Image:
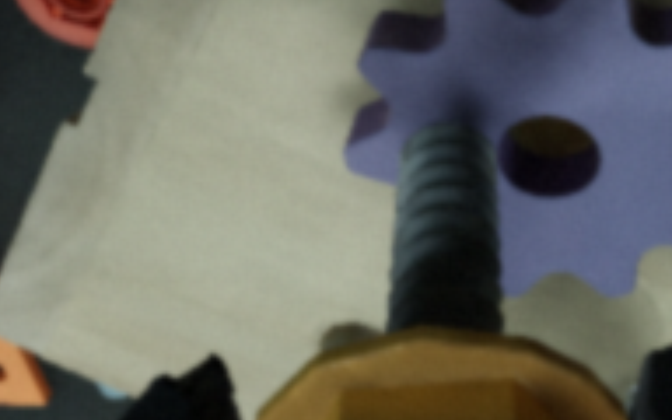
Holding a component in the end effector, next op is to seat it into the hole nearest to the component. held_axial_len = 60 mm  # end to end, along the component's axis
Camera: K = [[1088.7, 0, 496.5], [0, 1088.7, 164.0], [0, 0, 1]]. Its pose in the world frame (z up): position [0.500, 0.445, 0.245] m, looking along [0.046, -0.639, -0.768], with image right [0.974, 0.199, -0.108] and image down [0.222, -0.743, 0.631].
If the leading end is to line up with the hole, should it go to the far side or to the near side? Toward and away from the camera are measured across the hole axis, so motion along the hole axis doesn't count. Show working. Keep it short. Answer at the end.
Leading end at (451, 152), hole at (548, 158)
Gap along the axis ≈ 4.9 mm
Pushed straight in, it lands at (457, 128)
Its miss has a component of 14.3 px to the near side
Scale that way ≈ 6.13 px/mm
Offset = 14.3 / 6.13 = 2.3 mm
=> Far side
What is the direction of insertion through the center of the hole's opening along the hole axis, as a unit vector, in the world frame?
[0.00, 0.00, -1.00]
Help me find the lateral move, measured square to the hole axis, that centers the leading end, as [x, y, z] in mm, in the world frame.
[12.2, -1.4, 0.0]
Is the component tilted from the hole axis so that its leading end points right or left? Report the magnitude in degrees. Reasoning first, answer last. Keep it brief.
Leading end at (451, 152)
30 mm back along its center line: (449, 327)
If it were straight, that would be at (410, 335)
The difference has a component of 37.0 px right
At about 9.83 px/mm, that's 37.0 / 9.83 = 3.8 mm
Its back end leans asin(3.8 / 30) = 7° that way, so its leading end points left
=> Left, 7°
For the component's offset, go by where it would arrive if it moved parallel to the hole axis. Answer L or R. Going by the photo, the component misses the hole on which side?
L
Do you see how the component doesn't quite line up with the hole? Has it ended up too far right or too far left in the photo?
It's ended up too far left.
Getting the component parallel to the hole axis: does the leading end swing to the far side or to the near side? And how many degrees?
Near side, 4°
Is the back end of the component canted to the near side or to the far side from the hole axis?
Near side
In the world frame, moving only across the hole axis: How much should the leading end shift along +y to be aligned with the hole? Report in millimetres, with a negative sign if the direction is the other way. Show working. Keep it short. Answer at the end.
Move right ≈ 12.1 mm, along [1.00, 0.07, 0.00]
Move to the far side ≈ 2.3 mm, along [0.07, -1.00, 0.00]
y: 12.1 × 0.07 + 2.3 × -1.0 = -1.5 mm
=> -1.5
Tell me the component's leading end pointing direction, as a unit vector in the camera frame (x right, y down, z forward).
[-0.03, -0.60, 0.80]
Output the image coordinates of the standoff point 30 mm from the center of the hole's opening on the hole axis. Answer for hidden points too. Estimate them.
(528, 334)
